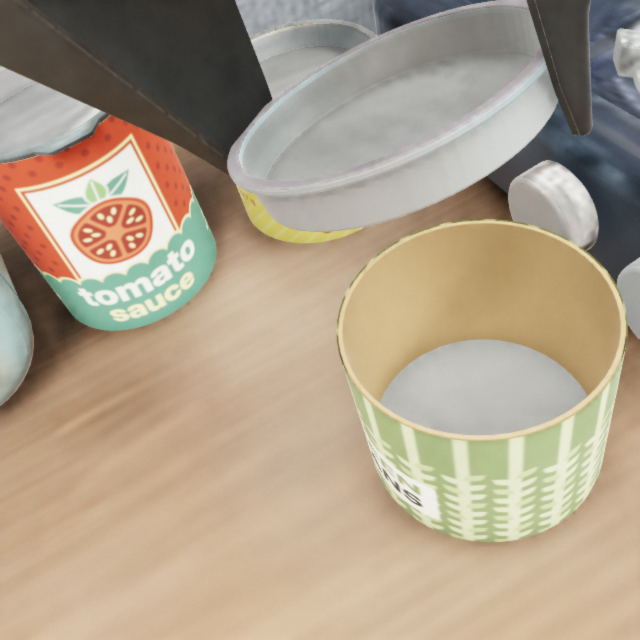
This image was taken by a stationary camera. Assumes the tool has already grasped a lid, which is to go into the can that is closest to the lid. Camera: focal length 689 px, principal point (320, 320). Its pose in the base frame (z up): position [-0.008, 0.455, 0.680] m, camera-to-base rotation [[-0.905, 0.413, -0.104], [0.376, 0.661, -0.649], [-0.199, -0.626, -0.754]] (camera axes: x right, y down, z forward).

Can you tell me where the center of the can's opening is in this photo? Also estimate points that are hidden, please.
(474, 316)
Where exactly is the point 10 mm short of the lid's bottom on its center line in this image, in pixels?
(382, 91)
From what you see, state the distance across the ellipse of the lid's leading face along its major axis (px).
319 px
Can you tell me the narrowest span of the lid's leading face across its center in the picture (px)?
125 px
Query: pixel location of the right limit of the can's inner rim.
(618, 303)
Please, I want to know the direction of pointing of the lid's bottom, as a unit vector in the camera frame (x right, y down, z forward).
[0.42, 0.73, 0.54]
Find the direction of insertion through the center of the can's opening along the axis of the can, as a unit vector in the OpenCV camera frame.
[0.20, 0.63, 0.75]
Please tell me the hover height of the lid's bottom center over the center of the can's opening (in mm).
42.1 mm
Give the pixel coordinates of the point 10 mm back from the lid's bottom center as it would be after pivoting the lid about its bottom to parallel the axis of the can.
(395, 92)
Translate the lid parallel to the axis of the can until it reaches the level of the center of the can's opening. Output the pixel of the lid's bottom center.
(421, 285)
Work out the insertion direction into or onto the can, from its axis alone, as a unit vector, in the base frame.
[0.00, 0.00, -1.00]
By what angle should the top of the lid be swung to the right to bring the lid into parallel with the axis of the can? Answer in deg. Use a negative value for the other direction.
14.0
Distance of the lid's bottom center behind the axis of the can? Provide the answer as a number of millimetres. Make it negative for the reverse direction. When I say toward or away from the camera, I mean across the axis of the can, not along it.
11.0
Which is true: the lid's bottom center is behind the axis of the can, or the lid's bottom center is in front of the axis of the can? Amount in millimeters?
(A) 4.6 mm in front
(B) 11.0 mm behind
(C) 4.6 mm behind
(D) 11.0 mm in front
B
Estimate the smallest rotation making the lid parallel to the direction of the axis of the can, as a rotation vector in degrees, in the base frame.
[-17, -8, 0]
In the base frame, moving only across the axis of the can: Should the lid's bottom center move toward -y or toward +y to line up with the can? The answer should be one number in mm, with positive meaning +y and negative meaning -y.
14.8
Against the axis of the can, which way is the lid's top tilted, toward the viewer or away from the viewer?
Away
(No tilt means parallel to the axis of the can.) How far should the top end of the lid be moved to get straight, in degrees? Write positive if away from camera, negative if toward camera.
-11.9°
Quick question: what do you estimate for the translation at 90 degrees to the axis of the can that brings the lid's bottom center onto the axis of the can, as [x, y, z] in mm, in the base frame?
[-5.6, 14.8, 0.0]
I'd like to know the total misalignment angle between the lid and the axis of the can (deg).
18.3°
